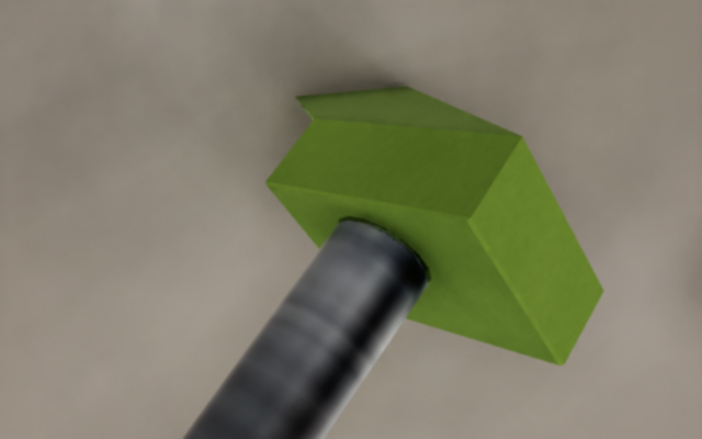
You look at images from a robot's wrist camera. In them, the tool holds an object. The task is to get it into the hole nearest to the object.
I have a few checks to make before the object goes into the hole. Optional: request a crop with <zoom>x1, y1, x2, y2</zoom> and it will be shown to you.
<zoom>190, 129, 500, 439</zoom>
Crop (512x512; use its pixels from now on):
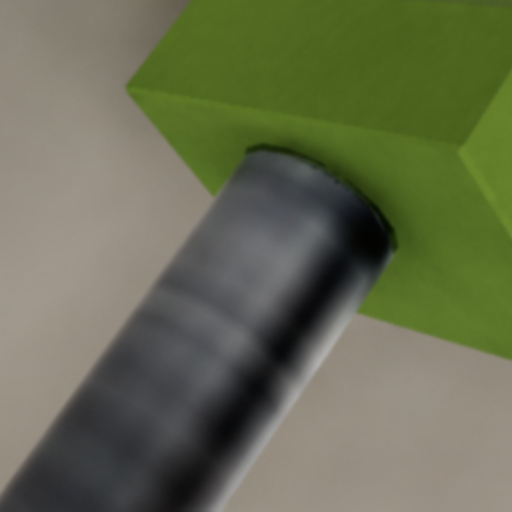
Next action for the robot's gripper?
Shift the object 3.4 mm away from the viewer. Then guide it straight in.
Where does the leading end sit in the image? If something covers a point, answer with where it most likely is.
(326, 196)
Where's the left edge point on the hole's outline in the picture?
(243, 151)
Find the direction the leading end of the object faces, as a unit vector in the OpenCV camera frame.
[0.55, -0.75, 0.36]
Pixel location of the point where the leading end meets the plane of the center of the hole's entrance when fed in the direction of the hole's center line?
(327, 194)
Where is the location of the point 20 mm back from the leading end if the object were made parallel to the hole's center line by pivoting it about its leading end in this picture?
(223, 349)
